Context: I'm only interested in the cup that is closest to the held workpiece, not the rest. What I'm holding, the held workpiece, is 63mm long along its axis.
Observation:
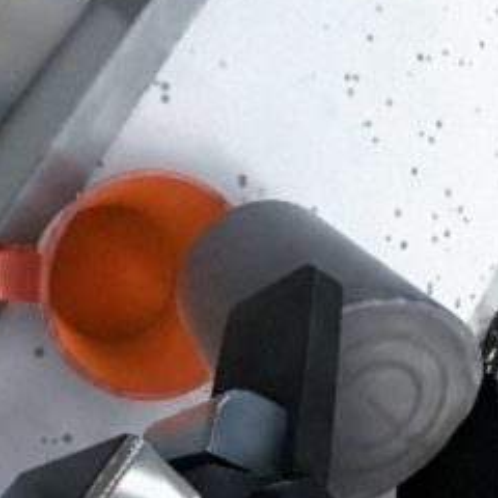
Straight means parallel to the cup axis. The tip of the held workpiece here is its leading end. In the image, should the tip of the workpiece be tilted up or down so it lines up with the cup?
down

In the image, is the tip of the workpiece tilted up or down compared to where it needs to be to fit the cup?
up

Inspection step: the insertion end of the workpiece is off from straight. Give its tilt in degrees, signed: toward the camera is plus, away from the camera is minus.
-6°

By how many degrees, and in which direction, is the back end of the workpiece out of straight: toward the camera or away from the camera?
6°, toward the camera

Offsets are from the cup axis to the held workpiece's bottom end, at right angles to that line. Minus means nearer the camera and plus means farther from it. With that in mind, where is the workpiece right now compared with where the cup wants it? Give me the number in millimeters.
+20.7 mm

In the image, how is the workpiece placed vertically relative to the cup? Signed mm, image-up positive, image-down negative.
+6.5 mm

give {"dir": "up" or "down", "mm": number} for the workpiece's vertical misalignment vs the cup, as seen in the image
{"dir": "up", "mm": 6.5}
